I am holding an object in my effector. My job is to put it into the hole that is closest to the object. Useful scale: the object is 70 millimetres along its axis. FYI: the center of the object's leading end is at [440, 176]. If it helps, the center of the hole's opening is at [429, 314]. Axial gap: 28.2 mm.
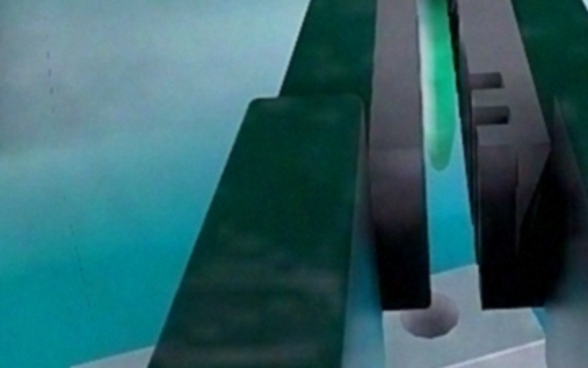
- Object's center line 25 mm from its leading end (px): [435, 33]
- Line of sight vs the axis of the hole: 42 deg
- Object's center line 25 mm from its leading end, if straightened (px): [432, 18]
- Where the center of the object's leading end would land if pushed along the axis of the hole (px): [446, 317]
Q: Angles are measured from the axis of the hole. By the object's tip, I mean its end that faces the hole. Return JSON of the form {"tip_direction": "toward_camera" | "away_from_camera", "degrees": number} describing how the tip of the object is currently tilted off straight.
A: {"tip_direction": "away_from_camera", "degrees": 8}
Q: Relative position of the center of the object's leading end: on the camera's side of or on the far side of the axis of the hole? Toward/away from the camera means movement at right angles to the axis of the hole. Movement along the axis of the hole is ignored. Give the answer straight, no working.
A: Camera's side
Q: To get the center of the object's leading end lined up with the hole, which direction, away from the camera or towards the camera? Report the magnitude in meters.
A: Away, 0.0007 m
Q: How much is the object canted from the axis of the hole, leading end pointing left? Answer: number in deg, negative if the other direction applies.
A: 0
